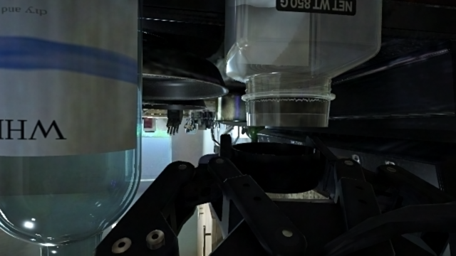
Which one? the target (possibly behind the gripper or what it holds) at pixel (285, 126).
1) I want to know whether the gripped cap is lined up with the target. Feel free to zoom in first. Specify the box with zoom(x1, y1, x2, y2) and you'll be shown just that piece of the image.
zoom(190, 80, 360, 250)
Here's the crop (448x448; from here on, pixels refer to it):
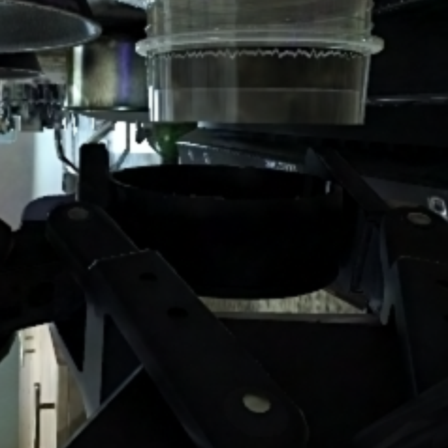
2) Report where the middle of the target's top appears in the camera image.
[252, 121]
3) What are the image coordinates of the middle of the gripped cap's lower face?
[220, 178]
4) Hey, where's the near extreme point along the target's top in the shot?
[255, 123]
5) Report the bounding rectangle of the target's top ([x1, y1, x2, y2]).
[149, 120, 363, 124]
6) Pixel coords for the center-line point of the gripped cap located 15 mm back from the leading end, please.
[218, 240]
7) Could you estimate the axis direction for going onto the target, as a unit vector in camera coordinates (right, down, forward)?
[0.02, -1.00, -0.02]
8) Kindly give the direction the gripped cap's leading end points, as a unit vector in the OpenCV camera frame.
[0.02, -1.00, -0.07]
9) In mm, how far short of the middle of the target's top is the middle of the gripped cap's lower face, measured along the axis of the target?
13.8 mm
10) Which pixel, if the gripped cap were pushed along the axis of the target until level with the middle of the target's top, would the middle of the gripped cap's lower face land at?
[221, 121]
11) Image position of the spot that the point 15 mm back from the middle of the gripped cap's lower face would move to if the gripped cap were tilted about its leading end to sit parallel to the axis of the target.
[218, 240]
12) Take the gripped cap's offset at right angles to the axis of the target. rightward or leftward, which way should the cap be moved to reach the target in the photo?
rightward
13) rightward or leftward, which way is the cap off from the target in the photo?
leftward
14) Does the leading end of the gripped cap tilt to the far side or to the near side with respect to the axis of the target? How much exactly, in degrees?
3° to the near side
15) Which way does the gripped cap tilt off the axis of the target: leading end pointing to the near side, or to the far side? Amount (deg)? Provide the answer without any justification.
3° to the near side
